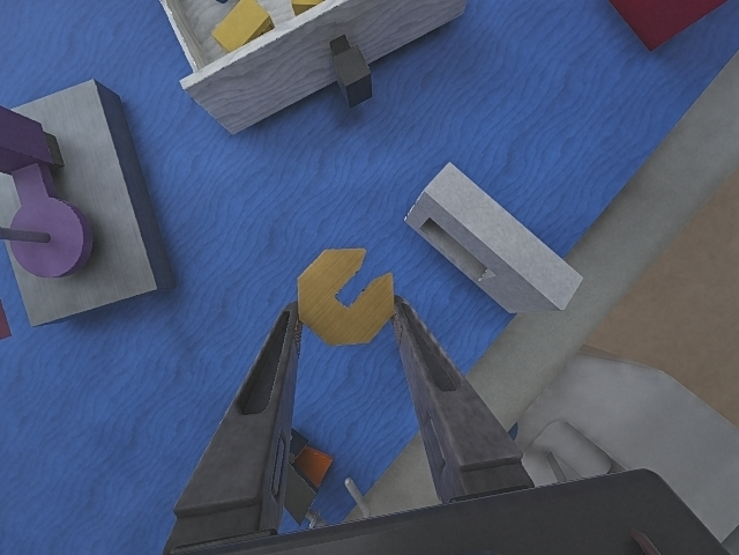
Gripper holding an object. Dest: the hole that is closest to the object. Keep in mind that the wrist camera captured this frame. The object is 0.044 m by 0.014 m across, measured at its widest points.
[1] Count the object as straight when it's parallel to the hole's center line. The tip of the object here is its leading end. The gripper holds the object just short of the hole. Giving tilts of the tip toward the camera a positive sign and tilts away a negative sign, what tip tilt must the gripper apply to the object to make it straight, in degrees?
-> -5°

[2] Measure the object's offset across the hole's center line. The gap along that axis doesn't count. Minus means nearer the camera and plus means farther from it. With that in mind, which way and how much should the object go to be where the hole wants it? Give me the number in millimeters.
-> +3.5 mm

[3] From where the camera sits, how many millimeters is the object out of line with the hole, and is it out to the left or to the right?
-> 27.0 mm, to the left

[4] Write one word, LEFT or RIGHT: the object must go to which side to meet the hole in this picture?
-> RIGHT
